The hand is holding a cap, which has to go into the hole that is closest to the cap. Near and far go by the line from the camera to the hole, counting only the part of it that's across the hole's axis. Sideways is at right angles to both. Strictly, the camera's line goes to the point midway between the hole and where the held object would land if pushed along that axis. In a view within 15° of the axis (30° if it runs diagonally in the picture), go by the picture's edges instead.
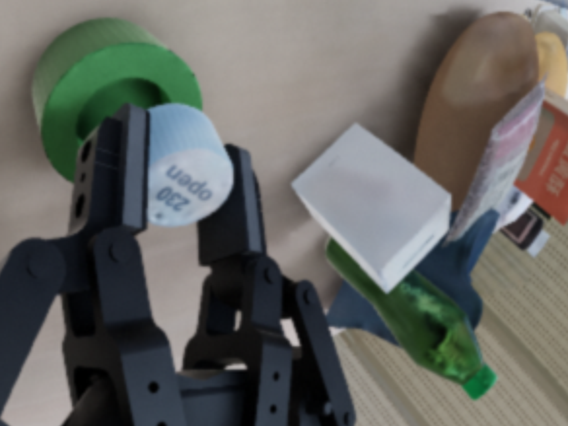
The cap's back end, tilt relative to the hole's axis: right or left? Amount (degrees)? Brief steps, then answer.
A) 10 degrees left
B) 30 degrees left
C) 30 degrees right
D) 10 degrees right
Leading end at [166, 145]
20 mm back along its center line: [181, 186]
If it were straight, that would be at [191, 180]
The difference has a component of 11.4 px left
At about 3.36 px/mm, that's 11.4 / 3.36 = 3.4 mm
Its back end leans asin(3.4 / 20) = 10° that way, so its leading end points right
Answer: A
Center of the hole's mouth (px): [126, 125]
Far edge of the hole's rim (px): [149, 157]
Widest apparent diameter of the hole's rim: 102 px
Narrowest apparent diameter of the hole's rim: 84 px
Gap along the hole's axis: 21.5 mm
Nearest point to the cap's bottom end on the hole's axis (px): [145, 155]
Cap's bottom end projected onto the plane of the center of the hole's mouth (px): [144, 116]
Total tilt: 10 degrees
